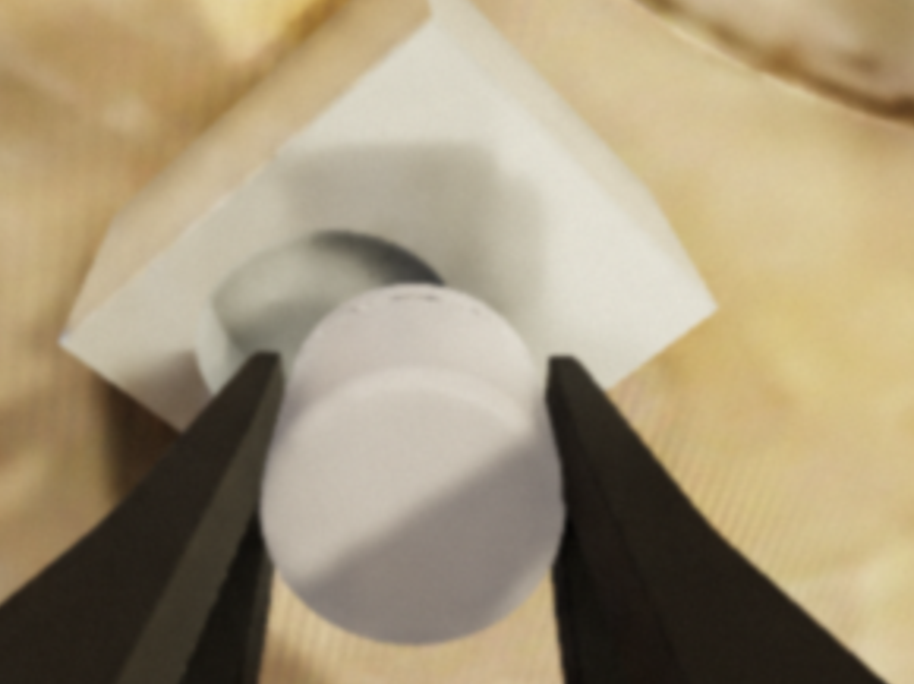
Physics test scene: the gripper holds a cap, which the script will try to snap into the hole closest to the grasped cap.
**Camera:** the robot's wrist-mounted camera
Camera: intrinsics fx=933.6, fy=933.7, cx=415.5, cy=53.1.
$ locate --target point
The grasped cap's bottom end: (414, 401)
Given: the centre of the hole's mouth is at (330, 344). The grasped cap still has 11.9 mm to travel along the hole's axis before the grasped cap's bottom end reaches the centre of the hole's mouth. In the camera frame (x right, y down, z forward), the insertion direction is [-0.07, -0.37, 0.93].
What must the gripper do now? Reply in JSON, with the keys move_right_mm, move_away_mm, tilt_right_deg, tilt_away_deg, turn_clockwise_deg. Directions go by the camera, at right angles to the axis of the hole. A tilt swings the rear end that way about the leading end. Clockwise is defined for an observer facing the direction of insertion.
{"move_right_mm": -10.4, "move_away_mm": 0.4, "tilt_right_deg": 4, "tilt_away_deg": 12, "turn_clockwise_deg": 0}
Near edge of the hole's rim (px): (324, 230)
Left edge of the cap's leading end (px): (288, 403)
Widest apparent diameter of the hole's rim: 266 px
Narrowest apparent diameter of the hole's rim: 216 px
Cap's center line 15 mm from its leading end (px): (413, 477)
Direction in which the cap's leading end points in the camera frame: [0.01, -0.17, 0.99]
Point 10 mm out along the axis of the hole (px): (328, 397)
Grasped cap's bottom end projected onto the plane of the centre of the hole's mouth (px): (408, 338)
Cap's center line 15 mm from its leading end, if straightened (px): (423, 501)
